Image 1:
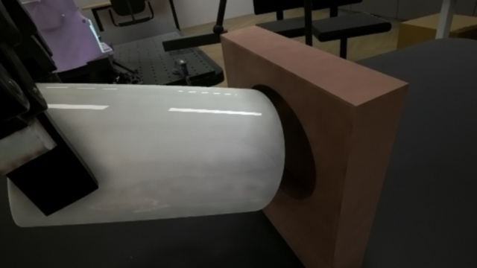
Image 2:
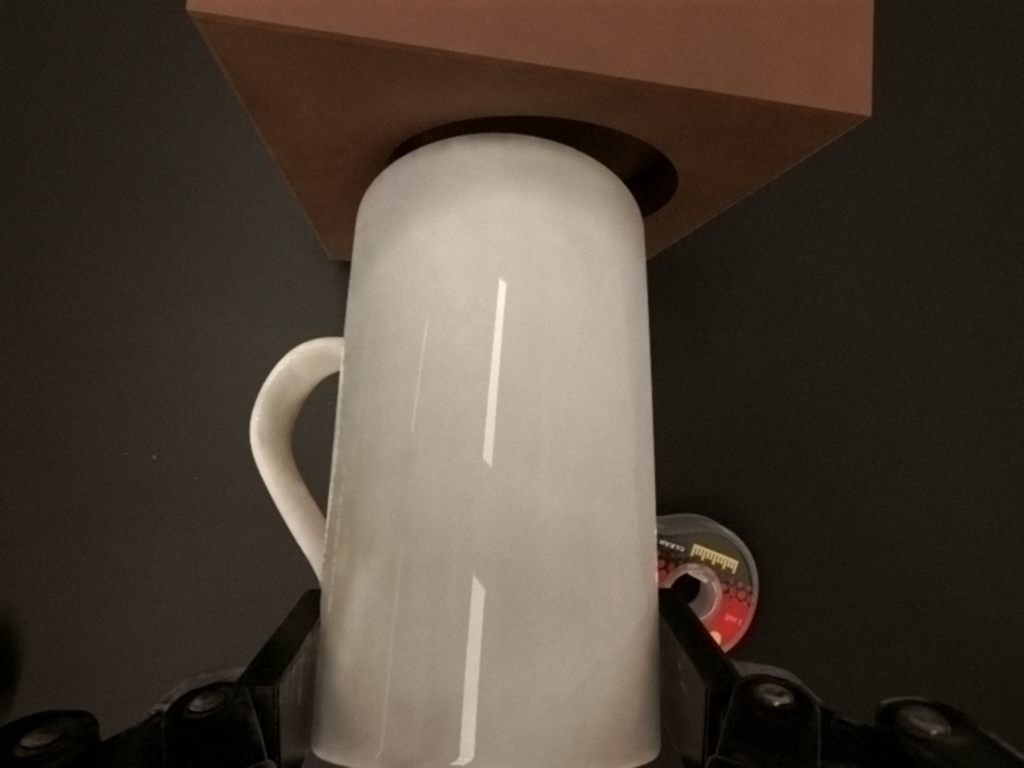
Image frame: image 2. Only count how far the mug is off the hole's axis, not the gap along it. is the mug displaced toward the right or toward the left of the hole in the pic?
toward the left

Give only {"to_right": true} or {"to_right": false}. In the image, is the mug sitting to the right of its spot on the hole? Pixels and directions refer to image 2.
{"to_right": false}

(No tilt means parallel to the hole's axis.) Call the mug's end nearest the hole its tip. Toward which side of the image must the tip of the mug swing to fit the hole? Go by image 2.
Right

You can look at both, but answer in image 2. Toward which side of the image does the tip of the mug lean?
Left

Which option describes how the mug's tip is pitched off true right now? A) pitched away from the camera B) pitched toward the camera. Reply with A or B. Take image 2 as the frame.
A
